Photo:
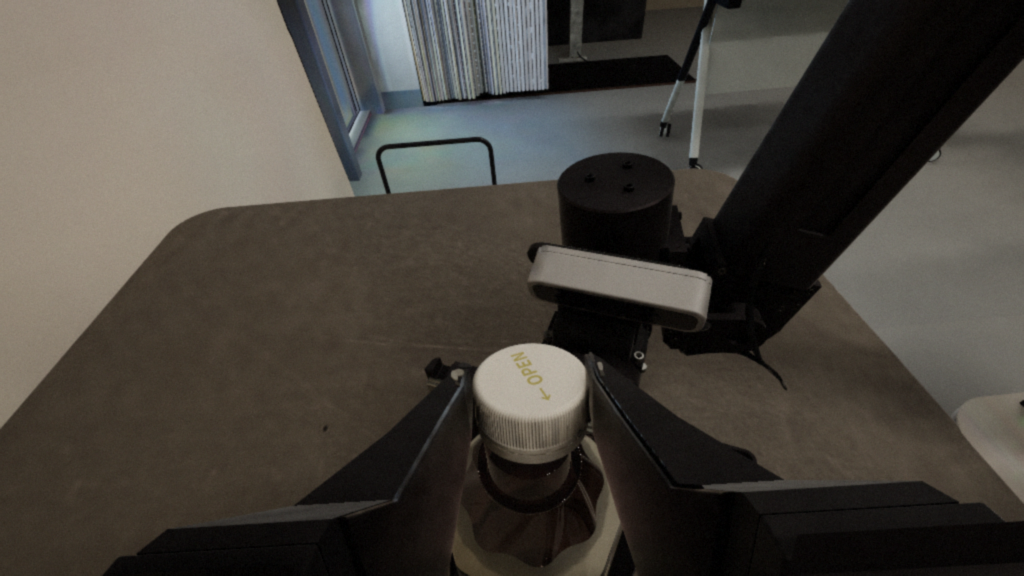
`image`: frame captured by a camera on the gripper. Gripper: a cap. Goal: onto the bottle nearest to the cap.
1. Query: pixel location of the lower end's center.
(532, 419)
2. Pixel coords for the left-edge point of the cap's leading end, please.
(477, 421)
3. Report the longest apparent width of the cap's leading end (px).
110 px
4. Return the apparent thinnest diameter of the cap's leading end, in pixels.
82 px
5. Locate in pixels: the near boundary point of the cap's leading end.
(535, 464)
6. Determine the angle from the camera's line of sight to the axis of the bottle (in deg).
29 degrees
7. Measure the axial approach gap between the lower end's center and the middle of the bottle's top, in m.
0.0055 m
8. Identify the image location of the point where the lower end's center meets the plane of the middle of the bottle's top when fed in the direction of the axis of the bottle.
(532, 429)
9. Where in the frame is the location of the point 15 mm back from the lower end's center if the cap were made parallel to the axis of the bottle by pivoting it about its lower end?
(531, 387)
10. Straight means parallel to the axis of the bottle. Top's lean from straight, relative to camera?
14° away from the camera.
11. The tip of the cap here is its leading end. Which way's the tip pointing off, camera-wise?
Toward the camera.
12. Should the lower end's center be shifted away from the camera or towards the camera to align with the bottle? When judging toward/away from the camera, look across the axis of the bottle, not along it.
towards
